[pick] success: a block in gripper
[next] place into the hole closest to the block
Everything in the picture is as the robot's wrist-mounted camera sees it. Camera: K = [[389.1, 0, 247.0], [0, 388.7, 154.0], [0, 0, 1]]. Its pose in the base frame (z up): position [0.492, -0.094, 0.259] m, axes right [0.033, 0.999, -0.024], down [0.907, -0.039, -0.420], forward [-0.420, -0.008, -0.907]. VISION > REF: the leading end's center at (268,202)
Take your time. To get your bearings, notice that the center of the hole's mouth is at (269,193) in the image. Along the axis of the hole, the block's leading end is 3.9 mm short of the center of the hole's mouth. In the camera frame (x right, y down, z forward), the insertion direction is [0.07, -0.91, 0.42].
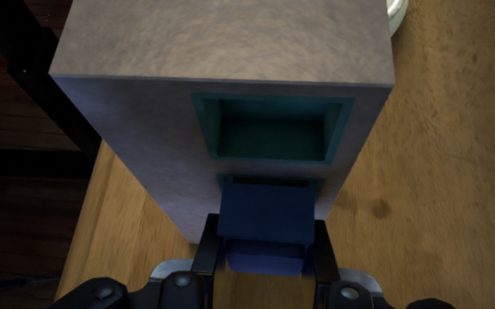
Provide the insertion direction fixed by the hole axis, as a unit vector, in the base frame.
[-0.99, 0.10, 0.00]

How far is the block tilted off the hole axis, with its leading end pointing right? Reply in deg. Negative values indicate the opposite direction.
1

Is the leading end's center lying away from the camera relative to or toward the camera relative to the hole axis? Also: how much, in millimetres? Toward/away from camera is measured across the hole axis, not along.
Toward, 2 mm

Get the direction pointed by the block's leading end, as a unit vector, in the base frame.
[-0.99, 0.12, -0.08]

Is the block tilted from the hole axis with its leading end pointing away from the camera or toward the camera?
Away

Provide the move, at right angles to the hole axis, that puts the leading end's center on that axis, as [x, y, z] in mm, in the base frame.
[0.0, 0.1, -1.6]

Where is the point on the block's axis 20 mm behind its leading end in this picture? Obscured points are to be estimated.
(265,254)

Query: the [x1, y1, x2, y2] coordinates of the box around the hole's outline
[222, 176, 317, 208]

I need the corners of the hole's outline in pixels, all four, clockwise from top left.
(222,176), (317,180), (308,208), (230,204)

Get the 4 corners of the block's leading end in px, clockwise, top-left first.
(223,181), (314,187), (307,219), (231,214)

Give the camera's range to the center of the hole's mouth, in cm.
15.2 cm

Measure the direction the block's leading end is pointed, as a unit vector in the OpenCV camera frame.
[0.09, -0.87, 0.49]

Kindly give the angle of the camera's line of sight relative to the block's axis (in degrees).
67°

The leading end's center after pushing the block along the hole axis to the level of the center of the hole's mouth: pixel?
(269,192)
